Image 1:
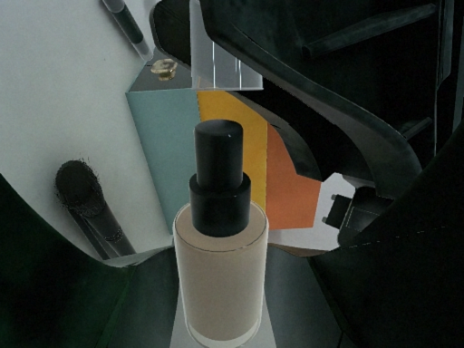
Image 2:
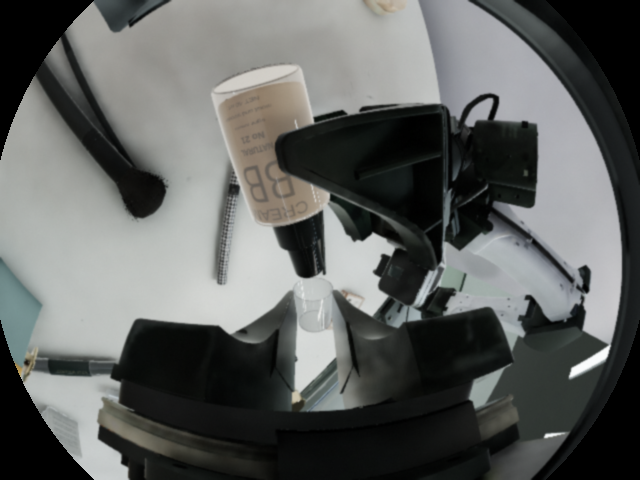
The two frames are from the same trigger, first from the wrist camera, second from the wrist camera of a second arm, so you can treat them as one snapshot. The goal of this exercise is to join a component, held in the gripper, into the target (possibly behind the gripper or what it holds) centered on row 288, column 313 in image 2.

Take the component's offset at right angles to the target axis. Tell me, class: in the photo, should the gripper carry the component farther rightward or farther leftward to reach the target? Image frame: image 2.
It should carry it farther rightward.
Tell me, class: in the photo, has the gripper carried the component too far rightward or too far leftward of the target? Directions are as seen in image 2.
It has carried it too far leftward.
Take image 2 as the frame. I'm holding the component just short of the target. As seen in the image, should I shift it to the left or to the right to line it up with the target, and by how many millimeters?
To the right, 1.2 mm
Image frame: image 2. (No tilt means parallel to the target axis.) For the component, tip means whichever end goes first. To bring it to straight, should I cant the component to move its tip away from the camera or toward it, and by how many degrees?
Tip toward the camera, 8°
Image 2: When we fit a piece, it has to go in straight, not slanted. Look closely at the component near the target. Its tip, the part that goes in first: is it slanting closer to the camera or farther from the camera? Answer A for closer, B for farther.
B
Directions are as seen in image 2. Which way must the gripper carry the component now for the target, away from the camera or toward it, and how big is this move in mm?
Toward the camera, 2.9 mm.
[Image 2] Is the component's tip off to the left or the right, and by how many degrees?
The right, 11°
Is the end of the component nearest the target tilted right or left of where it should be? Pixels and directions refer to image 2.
right
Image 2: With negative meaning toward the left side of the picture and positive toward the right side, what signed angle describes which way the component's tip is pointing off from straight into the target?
+11°
